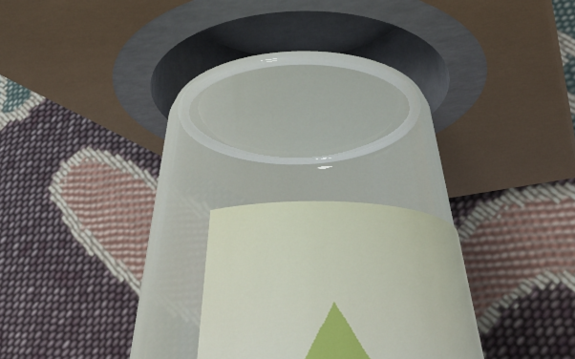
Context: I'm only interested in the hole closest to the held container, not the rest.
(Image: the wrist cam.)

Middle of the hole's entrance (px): (300, 99)
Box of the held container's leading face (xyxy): [173, 44, 416, 157]
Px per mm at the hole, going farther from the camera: 2.2
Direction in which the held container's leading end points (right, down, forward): [-0.04, -0.94, 0.33]
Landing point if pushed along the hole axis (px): (294, 113)

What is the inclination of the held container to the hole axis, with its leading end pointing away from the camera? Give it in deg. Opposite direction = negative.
0

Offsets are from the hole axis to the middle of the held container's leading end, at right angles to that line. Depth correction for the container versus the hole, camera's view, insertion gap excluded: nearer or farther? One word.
nearer

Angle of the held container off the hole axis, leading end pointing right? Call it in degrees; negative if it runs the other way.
-1
